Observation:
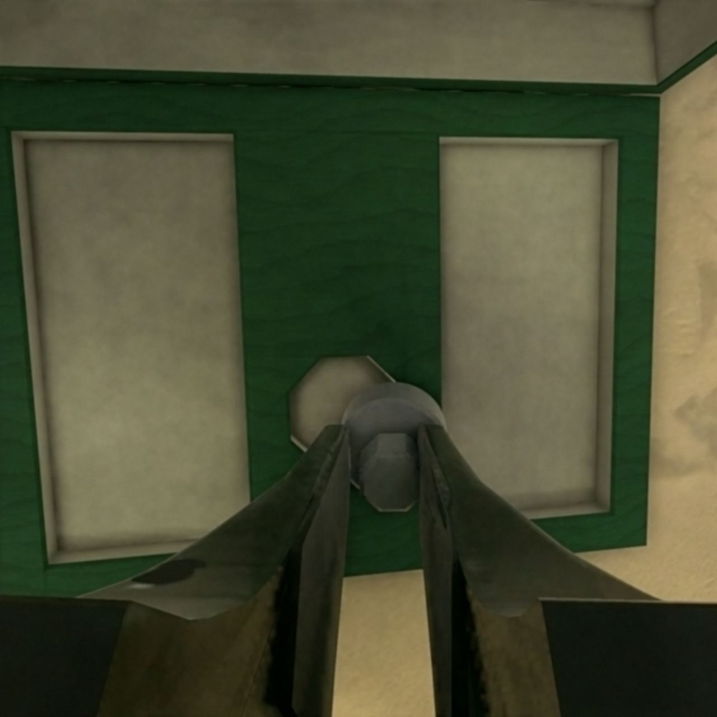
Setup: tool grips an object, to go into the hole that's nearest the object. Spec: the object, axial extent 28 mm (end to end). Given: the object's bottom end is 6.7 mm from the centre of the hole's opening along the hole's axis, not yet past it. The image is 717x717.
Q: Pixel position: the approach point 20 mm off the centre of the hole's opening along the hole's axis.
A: [361, 431]
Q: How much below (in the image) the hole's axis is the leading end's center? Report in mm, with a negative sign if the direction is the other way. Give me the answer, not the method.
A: 3.2
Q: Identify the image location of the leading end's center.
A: [393, 430]
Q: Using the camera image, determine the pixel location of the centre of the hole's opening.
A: [347, 413]
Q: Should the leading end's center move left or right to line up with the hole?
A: left
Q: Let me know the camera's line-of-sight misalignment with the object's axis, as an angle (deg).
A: 23.4
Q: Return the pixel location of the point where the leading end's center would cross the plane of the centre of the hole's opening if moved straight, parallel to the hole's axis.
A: [387, 424]
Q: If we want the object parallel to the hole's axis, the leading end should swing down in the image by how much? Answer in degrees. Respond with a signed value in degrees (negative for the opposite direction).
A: 10.4
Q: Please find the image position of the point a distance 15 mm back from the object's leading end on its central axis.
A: [392, 456]
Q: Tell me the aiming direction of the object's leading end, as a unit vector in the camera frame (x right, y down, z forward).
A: [0.06, -0.30, 0.95]
